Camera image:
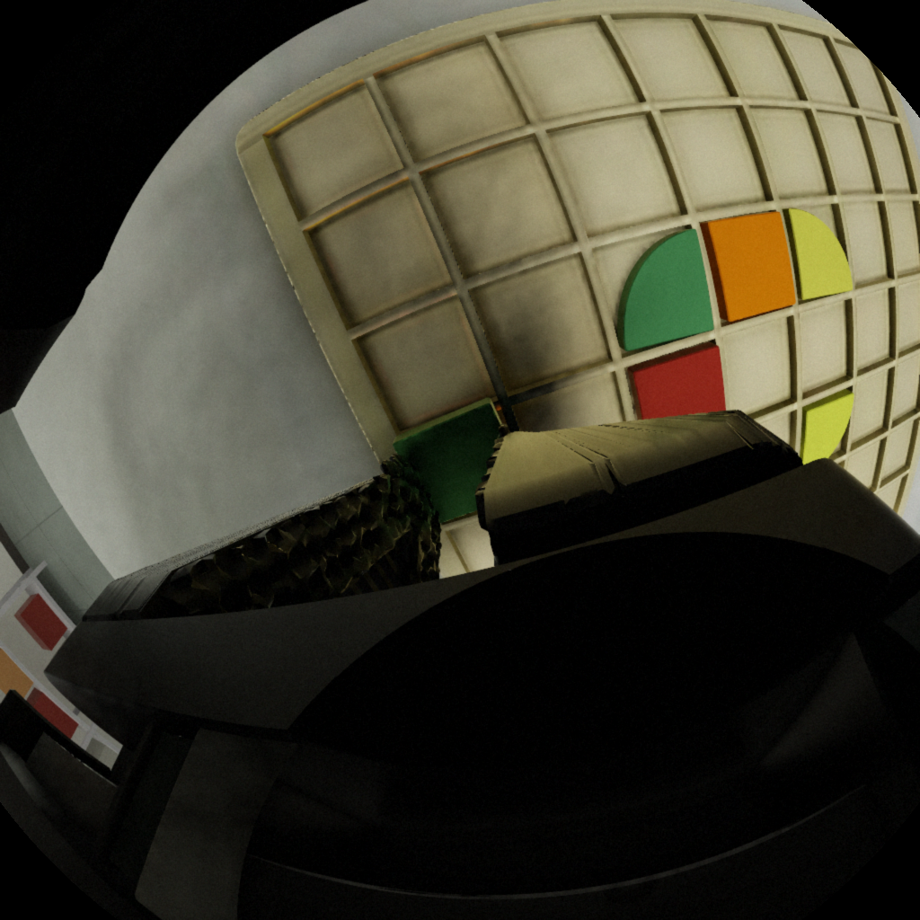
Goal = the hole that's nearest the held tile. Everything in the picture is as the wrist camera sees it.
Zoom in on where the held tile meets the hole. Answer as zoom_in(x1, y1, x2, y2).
zoom_in(360, 360, 600, 600)
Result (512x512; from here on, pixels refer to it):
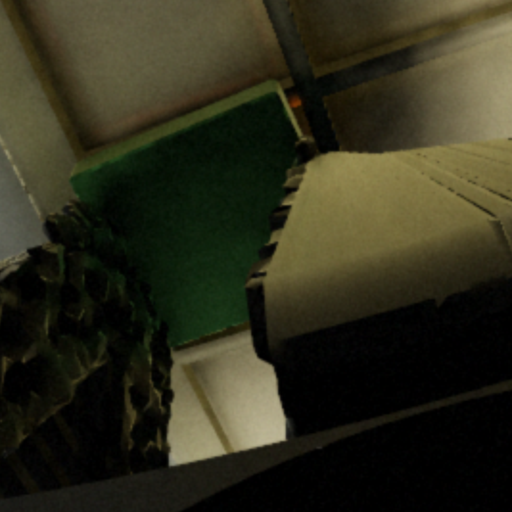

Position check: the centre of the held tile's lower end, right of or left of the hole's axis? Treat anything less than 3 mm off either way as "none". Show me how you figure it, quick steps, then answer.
Leading end at (219, 212), hole at (232, 239)
Gap along the axis ≈ 1.4 mm
Pushed straight in, it lands at (219, 207)
Its miss has a component of 14.4 px left
Scale that way ≈ 8.18 px/mm
Offset = 14.4 / 8.18 = 1.8 mm
Answer: none

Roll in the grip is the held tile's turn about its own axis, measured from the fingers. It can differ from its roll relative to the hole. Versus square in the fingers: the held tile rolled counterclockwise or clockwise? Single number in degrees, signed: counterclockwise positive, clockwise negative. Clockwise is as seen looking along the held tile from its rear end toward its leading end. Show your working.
Across its leading end, its midline runs from (124, 249) to (320, 173)
Square in the fingers, that would run from (120, 241) to (323, 182)
So it's rolled about 5° counterclockwise
Answer: +5

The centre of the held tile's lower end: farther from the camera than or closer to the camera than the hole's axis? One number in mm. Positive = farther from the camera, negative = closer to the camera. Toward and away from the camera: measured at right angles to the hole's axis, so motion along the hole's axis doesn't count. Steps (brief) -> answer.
Leading end at (219, 212), hole at (232, 239)
Gap along the axis ≈ 1.4 mm
Pushed straight in, it lands at (219, 207)
Its miss has a component of 31.2 px closer to the camera
Scale that way ≈ 7.18 px/mm
Offset = 31.2 / 7.18 = 4.3 mm
Answer: -4.3

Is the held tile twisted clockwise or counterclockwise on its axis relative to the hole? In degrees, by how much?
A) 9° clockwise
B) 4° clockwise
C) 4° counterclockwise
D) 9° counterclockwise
C

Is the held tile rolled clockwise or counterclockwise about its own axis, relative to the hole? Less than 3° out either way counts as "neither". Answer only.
Counterclockwise

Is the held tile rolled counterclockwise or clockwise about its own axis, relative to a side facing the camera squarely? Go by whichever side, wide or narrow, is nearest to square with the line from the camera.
Counterclockwise

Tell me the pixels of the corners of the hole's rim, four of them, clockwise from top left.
(84, 179), (302, 103), (370, 294), (173, 353)

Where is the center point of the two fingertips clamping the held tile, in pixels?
(228, 235)

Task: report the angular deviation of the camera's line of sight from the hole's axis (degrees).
30

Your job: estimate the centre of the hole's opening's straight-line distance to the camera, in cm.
10.4 cm

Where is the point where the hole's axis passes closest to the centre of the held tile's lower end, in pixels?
(232, 244)
